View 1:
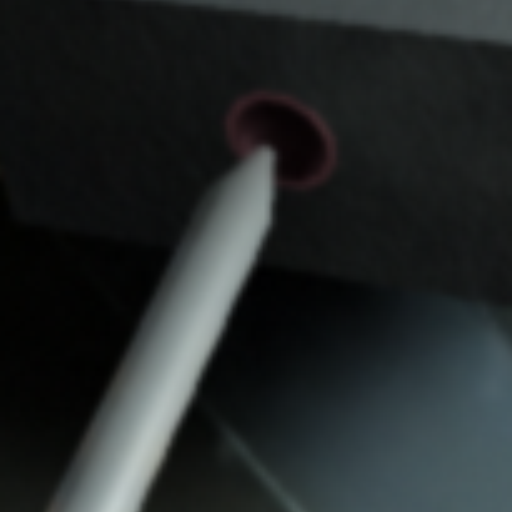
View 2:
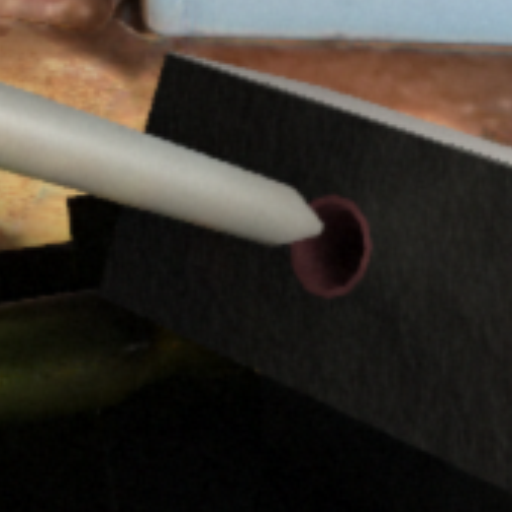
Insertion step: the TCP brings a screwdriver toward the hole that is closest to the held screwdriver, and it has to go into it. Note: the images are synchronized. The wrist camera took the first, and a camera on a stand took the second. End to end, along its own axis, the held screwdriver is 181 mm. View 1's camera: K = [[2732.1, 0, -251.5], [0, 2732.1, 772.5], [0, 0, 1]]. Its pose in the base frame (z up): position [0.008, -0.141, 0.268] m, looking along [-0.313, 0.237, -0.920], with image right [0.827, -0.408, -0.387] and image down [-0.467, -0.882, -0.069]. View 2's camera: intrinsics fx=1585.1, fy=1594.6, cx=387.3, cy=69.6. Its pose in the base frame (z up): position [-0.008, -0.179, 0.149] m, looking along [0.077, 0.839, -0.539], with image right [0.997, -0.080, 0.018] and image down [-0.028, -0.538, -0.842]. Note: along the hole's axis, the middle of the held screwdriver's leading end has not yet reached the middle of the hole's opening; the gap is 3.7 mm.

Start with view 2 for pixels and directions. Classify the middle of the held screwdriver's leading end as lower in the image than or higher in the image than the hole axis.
Higher
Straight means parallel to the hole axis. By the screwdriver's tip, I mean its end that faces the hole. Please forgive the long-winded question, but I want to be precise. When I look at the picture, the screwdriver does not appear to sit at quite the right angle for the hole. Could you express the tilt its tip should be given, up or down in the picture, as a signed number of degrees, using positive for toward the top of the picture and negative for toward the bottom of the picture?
+5°
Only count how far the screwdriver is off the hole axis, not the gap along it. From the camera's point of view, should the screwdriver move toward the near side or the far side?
Toward the far side.
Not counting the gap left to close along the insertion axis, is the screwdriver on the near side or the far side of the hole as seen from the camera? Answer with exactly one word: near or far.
near
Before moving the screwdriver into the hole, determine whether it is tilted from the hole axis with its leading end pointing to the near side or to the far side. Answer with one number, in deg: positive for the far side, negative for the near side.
+11
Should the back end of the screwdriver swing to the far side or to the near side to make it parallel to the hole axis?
Far side
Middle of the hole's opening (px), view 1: x=280, y=141
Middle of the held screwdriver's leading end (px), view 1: x=263, y=154
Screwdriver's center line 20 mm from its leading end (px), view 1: x=191, y=300
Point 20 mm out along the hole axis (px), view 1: x=171, y=307
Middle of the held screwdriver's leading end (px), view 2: x=314, y=227
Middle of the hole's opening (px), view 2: x=329, y=246
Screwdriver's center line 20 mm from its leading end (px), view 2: x=210, y=191
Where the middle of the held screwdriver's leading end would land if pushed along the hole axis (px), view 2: x=338, y=229
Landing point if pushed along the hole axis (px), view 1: x=283, y=124
